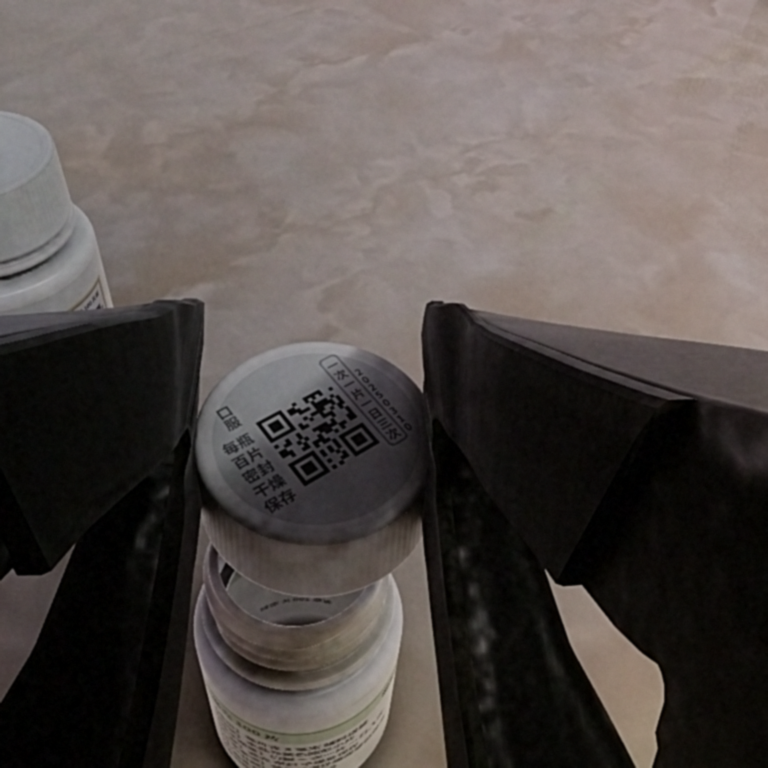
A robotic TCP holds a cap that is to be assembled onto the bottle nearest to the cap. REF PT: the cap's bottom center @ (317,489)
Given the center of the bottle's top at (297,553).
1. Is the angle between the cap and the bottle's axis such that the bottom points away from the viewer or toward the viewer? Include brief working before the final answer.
Bottom at (317,489)
10 mm back along its center line: (317,439)
If it were straight, that would be at (317,434)
The difference has a component of 5.5 px toward the viewer
At about 7.52 px/mm, that's 5.5 / 7.52 = 0.7 mm
Its back end leans asin(0.7 / 10) = 4° that way, so its bottom points away from the viewer
Answer: Away
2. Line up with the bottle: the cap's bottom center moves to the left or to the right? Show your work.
Bottom at (317,489), bottle at (297,553)
Gap along the axis ≈ 13.5 mm
Pushed straight on, it lands at (317,551)
Its miss has a component of 20.3 px to the right
Scale that way ≈ 8.02 px/mm
Offset = 20.3 / 8.02 = 2.5 mm
Answer: Left
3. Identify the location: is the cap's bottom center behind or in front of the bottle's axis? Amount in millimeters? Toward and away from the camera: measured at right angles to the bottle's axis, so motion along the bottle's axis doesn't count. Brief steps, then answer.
Bottom at (317,489), bottle at (297,553)
Gap along the axis ≈ 13.5 mm
Pushed straight on, it lands at (317,551)
Its miss has a component of 0.8 px away from the viewer
Scale that way ≈ 7.0 px/mm
Offset = 0.8 / 7.0 = 0.1 mm
Answer: 0.1 mm behind
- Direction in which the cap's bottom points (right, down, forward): [-0.07, 0.62, 0.78]
